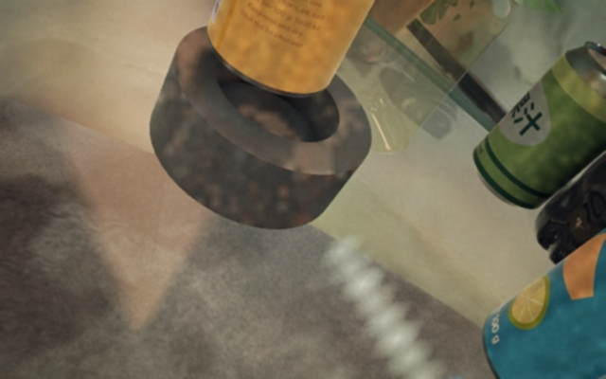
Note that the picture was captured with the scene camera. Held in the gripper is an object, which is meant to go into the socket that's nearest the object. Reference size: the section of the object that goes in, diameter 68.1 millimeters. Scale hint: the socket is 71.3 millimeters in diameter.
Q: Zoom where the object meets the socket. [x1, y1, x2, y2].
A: [160, 0, 500, 340]
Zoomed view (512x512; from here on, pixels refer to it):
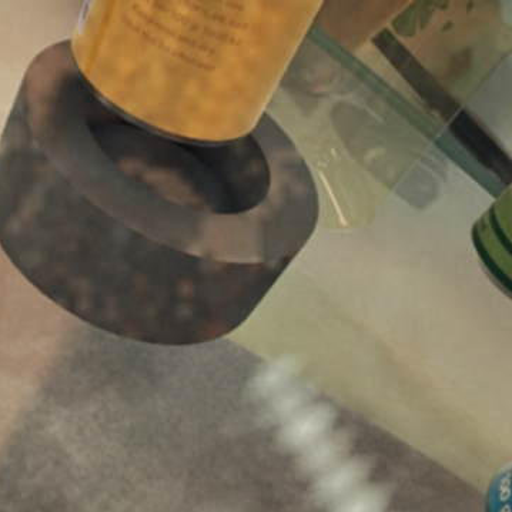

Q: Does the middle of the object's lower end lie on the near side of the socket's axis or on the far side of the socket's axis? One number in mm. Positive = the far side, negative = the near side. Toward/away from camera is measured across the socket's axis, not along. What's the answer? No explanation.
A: 5.9

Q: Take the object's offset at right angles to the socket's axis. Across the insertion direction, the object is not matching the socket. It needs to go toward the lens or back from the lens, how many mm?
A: Toward the lens, 5.9 mm.

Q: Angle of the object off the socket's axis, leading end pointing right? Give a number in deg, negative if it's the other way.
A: 3.2
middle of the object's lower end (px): (165, 82)
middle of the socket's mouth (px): (180, 139)
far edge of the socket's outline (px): (203, 94)
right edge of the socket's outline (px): (269, 189)
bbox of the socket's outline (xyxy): [84, 72, 270, 214]
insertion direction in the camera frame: [-0.45, 0.64, 0.63]
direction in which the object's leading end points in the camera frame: [-0.40, 0.67, 0.62]
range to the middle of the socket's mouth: 29.2 cm
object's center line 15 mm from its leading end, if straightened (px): (184, 46)
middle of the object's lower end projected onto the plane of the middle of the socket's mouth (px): (150, 111)
